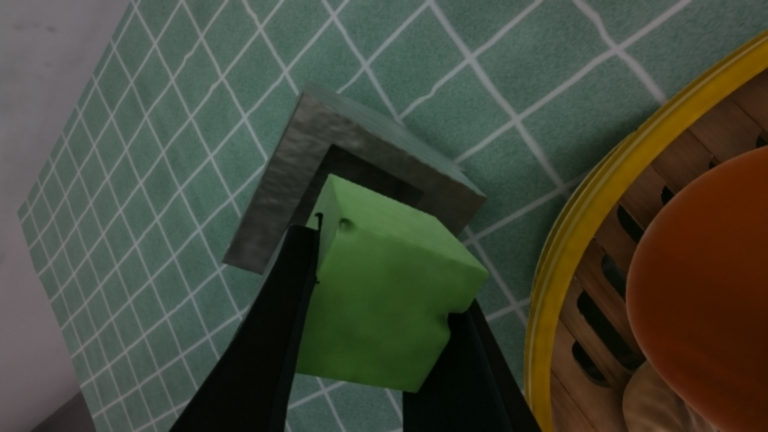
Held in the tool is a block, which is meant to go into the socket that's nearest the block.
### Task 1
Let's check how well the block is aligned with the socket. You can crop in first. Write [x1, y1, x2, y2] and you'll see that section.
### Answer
[180, 52, 560, 432]
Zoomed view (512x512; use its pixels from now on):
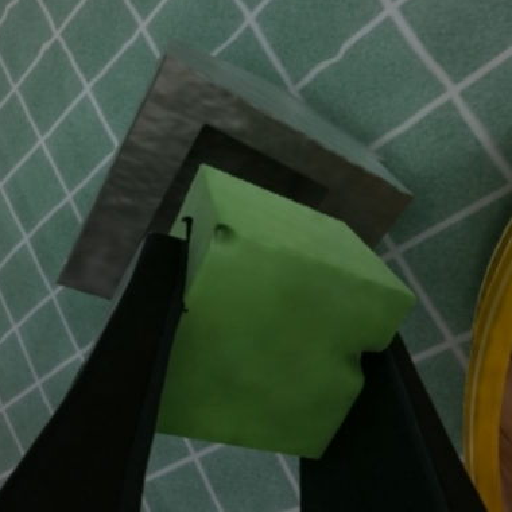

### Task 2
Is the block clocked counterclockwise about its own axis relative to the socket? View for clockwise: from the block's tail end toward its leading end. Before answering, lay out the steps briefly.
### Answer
Across its leading end, its midline runs from (166, 239) to (310, 287)
Matched to the socket, that would run from (168, 234) to (308, 291)
So it's rolled about 4° counterclockwise
Answer: yes

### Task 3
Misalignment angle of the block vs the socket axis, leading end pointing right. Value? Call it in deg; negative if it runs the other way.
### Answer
-5

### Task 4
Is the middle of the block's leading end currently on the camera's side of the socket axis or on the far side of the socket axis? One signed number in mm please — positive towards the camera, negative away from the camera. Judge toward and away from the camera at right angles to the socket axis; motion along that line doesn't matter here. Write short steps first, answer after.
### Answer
Leading end at (243, 264), socket at (235, 217)
Gap along the axis ≈ 23.6 mm
Pushed straight in, it lands at (232, 212)
Its miss has a component of 5.6 px towards the camera
Scale that way ≈ 3.33 px/mm
Offset = 5.6 / 3.33 = 1.7 mm
Answer: 1.7

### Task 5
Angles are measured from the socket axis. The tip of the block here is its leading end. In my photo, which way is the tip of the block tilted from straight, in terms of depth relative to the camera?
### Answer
Away from the camera

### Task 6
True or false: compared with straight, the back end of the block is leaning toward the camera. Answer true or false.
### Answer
true
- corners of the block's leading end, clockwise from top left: (200, 161), (346, 221), (277, 347), (134, 310)
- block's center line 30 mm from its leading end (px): (278, 355)
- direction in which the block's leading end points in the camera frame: [-0.24, -0.37, 0.90]
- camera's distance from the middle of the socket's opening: 11.3 cm
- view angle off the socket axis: 30 degrees
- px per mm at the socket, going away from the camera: 3.3
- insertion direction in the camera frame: [-0.18, -0.49, 0.85]
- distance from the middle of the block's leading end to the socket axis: 1.8 mm
